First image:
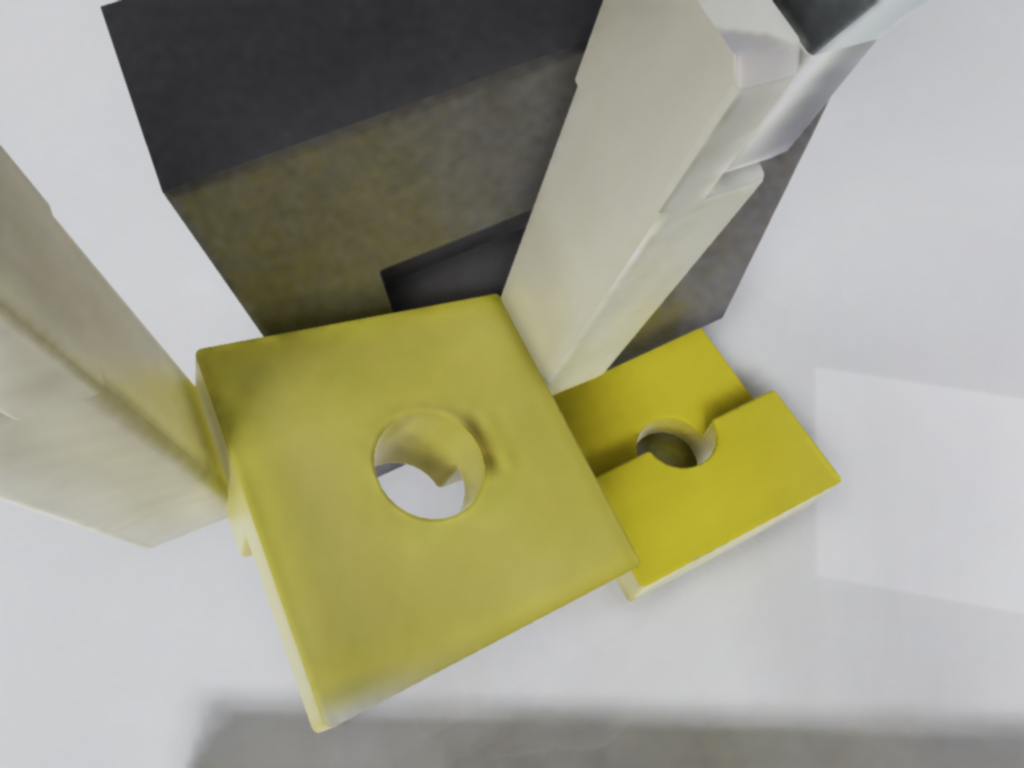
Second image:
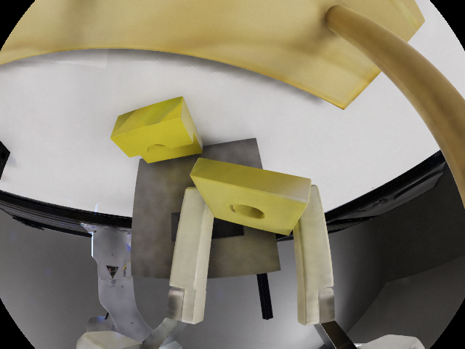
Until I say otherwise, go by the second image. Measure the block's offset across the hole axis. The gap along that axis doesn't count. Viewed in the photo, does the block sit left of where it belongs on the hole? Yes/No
No
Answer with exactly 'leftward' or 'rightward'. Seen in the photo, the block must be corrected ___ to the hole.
leftward
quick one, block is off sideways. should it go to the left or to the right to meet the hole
to the left
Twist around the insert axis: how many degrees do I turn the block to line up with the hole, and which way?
23°, counterclockwise
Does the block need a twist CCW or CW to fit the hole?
It needs a 23° twist CCW.
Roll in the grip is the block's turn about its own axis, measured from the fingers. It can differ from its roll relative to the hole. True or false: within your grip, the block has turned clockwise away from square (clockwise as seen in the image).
True
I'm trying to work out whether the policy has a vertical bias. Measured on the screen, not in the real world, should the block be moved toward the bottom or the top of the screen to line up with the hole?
Bottom
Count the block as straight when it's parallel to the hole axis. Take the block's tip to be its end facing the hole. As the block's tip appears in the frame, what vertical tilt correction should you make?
Tip tilted up
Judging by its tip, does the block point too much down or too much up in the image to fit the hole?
down
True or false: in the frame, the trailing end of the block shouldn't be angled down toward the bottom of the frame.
False
